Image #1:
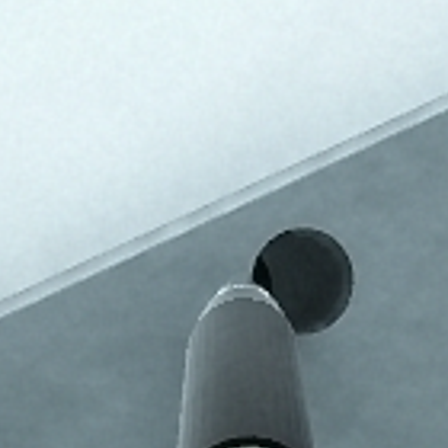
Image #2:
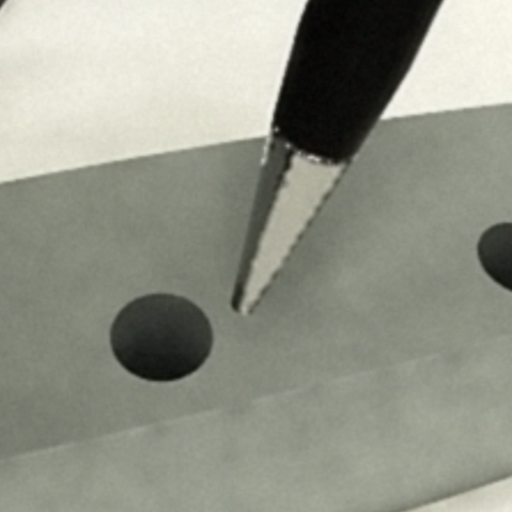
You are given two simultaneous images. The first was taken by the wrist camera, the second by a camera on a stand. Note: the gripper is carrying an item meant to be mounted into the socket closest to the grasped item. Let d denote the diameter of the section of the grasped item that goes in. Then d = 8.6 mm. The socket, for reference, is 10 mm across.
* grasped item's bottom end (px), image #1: [240, 284]
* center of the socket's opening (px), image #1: [302, 281]
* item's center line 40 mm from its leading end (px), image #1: [244, 392]
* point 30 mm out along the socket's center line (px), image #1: [383, 275]
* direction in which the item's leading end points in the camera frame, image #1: [-0.11, 0.04, 0.99]
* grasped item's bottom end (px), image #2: [241, 307]
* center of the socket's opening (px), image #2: [161, 336]
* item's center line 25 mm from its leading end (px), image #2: [340, 78]
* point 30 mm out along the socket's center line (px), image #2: [167, 108]
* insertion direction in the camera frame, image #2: [-0.15, 0.55, 0.82]
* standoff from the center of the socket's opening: 6.5 mm
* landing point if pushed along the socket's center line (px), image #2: [236, 344]
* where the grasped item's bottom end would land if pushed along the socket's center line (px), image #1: [227, 285]

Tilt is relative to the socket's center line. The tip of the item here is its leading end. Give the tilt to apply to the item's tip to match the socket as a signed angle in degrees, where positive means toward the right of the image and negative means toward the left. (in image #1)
-10°

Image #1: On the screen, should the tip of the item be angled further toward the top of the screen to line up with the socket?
No

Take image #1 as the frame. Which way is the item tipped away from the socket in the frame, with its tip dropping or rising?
rising

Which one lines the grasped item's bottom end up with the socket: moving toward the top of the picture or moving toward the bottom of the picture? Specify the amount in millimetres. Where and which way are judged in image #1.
up, 0.4 mm
